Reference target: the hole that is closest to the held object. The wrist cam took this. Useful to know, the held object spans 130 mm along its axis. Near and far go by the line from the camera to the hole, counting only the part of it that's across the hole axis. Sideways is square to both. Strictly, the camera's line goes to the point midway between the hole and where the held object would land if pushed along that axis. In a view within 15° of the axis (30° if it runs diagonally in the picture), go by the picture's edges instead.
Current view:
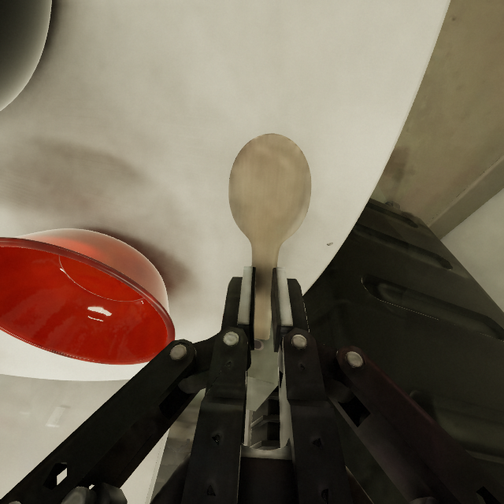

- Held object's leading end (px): (259, 336)
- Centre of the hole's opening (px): (251, 342)
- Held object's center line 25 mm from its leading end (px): (260, 315)
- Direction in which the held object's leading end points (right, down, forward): [-0.01, 0.77, 0.63]
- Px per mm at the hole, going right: 1.5
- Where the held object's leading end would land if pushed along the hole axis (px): (258, 338)
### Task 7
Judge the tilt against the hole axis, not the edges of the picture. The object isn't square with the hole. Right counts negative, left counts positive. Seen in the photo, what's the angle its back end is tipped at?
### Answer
13°
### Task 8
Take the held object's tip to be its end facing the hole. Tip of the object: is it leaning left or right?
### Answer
Right.
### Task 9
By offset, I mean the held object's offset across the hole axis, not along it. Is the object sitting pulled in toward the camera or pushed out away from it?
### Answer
Pushed out away from the camera, 6.1 mm.
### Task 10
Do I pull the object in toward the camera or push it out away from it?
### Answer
Pull it in toward the camera, 6.1 mm.
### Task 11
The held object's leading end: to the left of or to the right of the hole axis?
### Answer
Right
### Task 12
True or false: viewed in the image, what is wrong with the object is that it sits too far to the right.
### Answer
True
